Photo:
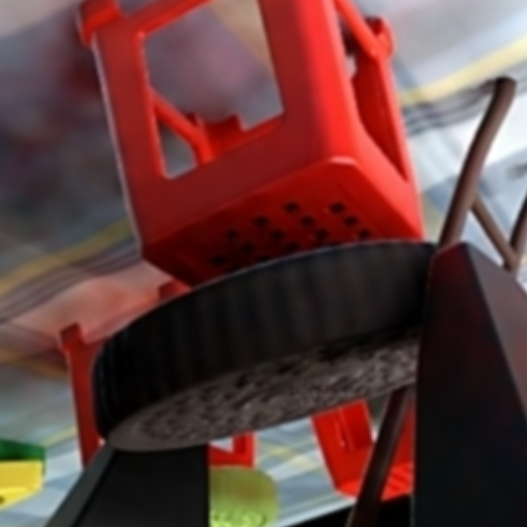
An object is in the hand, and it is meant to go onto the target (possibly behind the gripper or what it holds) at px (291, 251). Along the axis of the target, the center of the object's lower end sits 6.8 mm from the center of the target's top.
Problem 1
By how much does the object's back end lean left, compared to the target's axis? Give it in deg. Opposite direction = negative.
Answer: -3.2

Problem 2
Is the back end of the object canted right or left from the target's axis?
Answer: Right

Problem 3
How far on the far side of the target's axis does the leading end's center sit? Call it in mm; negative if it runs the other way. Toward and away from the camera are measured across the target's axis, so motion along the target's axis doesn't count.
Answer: 3

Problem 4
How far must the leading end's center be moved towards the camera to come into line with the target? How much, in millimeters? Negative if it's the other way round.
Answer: 3

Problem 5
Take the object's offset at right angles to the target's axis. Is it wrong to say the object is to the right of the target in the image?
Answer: Yes

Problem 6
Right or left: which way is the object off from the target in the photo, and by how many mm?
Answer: Left, 2 mm

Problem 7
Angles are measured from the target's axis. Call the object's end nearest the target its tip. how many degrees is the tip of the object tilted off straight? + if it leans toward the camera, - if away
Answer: +9.8°

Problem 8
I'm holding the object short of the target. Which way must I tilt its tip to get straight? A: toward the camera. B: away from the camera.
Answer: B

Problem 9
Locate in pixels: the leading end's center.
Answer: (285, 317)

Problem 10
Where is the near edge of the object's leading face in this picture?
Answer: (273, 255)

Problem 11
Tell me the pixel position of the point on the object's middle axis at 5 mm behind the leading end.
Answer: (296, 361)

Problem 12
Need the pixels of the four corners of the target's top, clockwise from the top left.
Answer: (123, 254), (349, 148), (436, 249), (249, 327)

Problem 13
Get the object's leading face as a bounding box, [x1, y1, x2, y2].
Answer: [91, 234, 468, 381]

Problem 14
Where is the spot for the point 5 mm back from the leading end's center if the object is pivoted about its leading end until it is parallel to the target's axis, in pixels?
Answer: (294, 359)

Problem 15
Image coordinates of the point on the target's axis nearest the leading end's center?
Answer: (303, 304)

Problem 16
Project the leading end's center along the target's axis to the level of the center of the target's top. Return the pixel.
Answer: (275, 265)
